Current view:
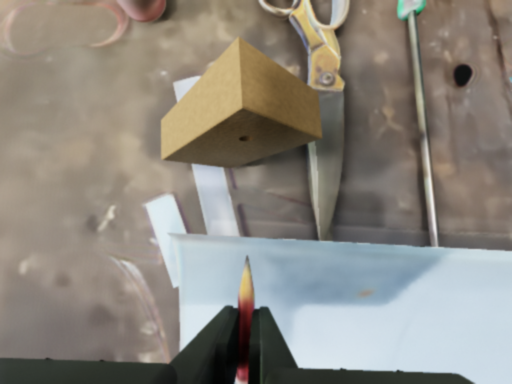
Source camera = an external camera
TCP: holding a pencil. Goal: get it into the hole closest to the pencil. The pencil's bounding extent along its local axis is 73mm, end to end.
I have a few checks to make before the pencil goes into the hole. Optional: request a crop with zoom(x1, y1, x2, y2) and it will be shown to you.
zoom(110, 104, 390, 384)
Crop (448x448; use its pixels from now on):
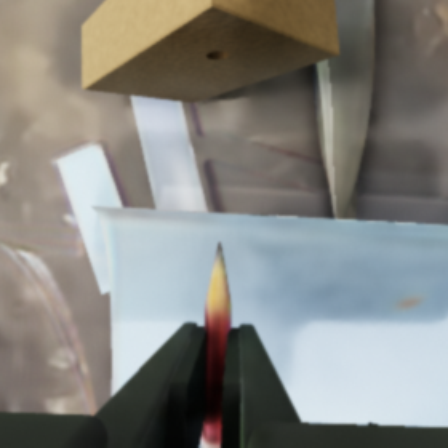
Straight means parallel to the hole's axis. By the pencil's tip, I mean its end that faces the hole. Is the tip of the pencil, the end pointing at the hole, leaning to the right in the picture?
Yes
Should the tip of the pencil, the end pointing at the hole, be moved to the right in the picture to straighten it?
No
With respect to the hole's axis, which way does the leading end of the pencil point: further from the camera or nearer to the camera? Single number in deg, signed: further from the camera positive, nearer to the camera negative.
-1
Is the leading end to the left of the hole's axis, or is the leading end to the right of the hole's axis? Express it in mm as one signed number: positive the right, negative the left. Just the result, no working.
-2.3
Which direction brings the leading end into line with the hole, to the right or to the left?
right
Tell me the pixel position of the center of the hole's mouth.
(217, 55)
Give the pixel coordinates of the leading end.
(219, 242)
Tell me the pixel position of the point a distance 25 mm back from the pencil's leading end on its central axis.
(217, 336)
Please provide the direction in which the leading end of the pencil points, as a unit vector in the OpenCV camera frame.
[0.02, -1.00, 0.09]
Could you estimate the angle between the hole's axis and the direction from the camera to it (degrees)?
70
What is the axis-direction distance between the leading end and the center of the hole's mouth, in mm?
53.8
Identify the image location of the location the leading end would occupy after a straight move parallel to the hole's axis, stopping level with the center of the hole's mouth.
(209, 53)
